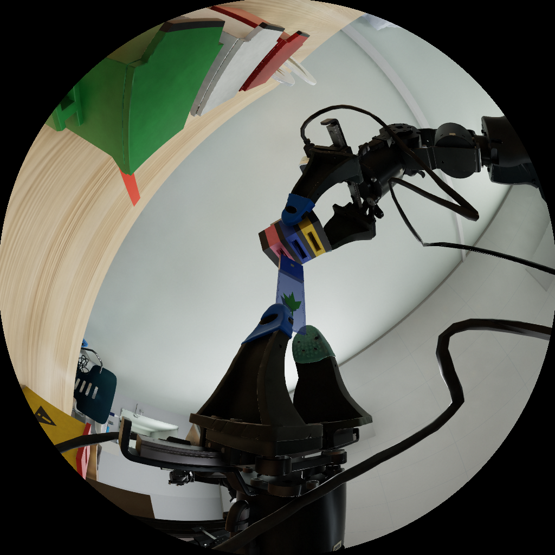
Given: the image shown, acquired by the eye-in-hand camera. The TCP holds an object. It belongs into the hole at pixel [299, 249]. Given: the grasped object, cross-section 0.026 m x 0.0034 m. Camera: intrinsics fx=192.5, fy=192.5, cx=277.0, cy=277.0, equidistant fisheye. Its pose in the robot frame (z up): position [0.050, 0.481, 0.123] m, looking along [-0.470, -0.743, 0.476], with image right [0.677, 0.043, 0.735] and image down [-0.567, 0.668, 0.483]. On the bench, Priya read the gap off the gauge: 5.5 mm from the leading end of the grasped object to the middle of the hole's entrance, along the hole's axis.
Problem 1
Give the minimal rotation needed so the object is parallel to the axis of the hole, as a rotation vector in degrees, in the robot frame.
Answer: [18, 1, -5]
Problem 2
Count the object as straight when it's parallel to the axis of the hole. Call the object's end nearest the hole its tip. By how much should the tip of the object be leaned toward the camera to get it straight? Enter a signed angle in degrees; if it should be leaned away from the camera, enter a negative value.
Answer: 14°
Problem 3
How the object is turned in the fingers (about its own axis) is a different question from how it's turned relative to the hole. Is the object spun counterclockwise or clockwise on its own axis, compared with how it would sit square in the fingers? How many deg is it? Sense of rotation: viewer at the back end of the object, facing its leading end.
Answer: Counterclockwise, 14°
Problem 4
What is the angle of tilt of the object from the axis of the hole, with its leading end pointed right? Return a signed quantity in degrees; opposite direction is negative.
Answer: 12
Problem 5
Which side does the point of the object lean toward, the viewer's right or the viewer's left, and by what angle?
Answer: The viewer's right, 12°
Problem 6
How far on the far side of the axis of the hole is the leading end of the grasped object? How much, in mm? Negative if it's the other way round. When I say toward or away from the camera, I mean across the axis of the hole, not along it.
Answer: 4.6
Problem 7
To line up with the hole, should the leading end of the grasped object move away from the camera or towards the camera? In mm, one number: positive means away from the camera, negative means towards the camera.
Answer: -4.6
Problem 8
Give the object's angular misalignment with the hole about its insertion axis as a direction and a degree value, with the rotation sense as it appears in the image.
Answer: anticlockwise 29 deg
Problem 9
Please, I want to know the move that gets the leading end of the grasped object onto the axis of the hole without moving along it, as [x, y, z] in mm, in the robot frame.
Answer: [12.3, -0.3, 1.0]
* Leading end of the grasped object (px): [291, 260]
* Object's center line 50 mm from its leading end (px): [291, 300]
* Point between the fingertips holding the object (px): [292, 310]
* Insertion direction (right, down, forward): [-0.22, -0.77, 0.60]
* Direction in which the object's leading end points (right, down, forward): [0.06, -0.68, 0.73]
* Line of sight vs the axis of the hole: 47°
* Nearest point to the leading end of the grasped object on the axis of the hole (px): [301, 253]
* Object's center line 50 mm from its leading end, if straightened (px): [307, 304]
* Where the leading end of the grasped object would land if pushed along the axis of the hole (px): [290, 256]
